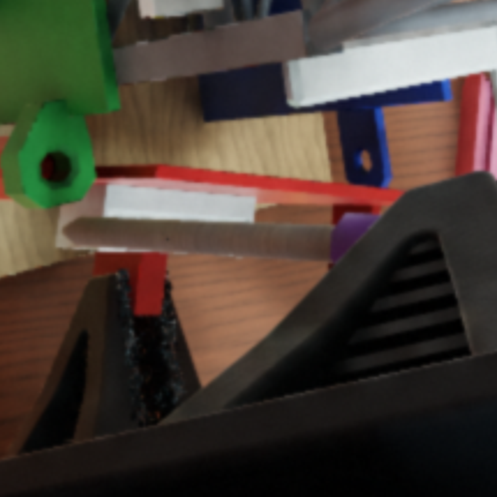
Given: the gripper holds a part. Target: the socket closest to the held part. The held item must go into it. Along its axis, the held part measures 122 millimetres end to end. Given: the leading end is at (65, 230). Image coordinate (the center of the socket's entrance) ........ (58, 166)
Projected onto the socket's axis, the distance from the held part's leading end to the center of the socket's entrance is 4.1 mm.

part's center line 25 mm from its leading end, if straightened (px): (123, 233)
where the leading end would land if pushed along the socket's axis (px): (57, 230)
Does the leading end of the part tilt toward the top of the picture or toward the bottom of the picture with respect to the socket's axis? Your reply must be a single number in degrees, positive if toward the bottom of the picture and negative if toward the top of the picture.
-0.6
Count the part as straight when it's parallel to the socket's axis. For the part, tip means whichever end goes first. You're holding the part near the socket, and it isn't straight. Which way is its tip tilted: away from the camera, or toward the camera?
toward
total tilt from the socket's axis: 8.7°
